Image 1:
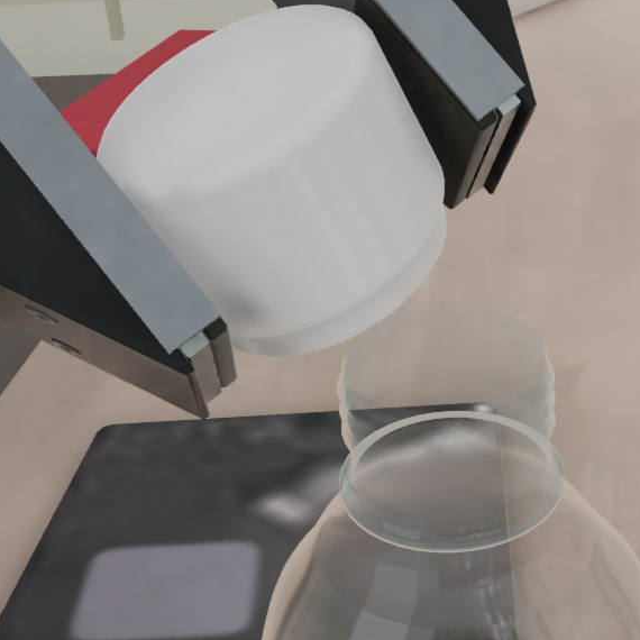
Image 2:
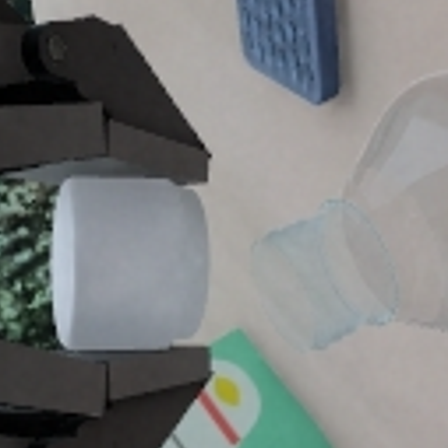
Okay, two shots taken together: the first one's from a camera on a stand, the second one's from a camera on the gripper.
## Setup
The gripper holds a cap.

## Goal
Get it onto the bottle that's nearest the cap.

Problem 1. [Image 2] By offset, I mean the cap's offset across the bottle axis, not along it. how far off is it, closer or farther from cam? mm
closer, 2.9 mm

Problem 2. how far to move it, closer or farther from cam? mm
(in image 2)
farther, 2.9 mm

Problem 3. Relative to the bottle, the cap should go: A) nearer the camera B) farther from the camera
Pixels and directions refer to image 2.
B

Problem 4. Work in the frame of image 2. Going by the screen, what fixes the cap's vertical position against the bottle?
Bring it lower

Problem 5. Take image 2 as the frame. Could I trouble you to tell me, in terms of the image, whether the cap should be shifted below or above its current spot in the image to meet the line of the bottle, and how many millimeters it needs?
Below, 13.6 mm

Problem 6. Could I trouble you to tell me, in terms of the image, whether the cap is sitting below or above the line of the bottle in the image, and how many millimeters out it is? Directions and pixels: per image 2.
Above, 13.6 mm

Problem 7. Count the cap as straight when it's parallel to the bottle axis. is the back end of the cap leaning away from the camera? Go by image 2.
no

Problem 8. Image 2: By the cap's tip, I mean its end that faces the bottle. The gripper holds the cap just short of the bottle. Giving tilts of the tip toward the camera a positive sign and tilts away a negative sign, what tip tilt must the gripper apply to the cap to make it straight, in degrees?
+3°

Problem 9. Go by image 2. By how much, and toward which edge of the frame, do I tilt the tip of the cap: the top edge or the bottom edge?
22° toward the top edge

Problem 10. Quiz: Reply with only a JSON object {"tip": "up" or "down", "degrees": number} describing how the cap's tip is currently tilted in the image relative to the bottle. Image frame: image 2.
{"tip": "down", "degrees": 22}
